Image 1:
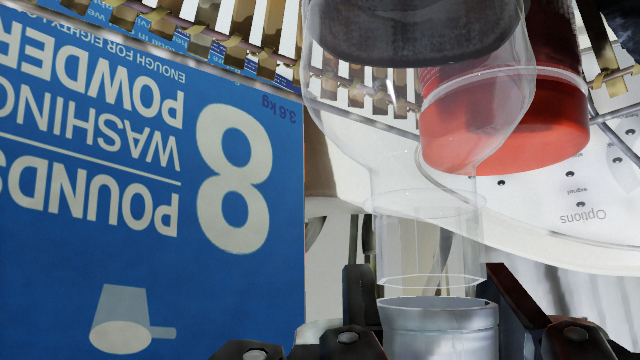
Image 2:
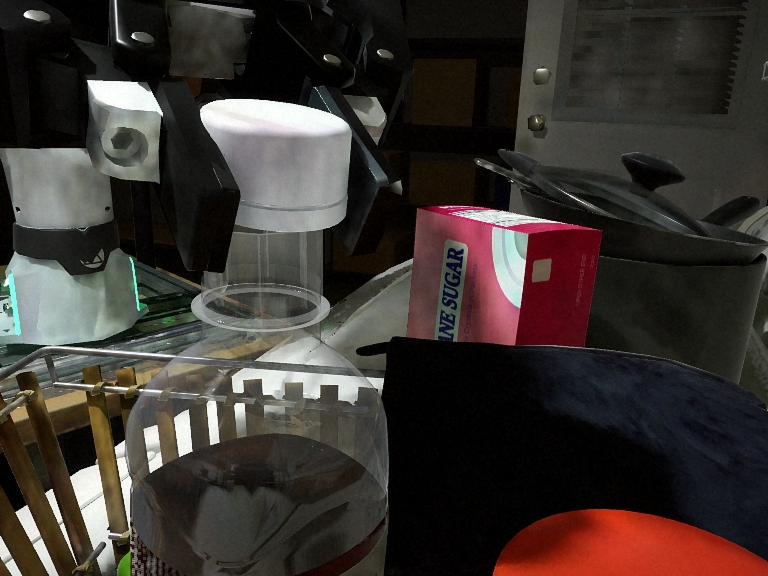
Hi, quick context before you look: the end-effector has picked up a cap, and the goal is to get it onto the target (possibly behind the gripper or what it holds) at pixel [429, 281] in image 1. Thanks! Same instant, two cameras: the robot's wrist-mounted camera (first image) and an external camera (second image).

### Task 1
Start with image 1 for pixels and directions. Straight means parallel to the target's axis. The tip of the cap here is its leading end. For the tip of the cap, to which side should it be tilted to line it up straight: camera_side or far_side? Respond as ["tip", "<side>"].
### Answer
["tip", "far_side"]
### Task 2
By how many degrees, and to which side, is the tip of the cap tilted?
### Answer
2° to the right
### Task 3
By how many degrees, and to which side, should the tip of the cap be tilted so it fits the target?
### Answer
2° to the left
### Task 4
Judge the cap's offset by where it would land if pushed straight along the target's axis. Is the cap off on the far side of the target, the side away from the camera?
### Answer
Yes
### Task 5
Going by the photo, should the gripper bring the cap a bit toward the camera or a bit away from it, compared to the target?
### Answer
A bit toward the camera, 3.6 mm.
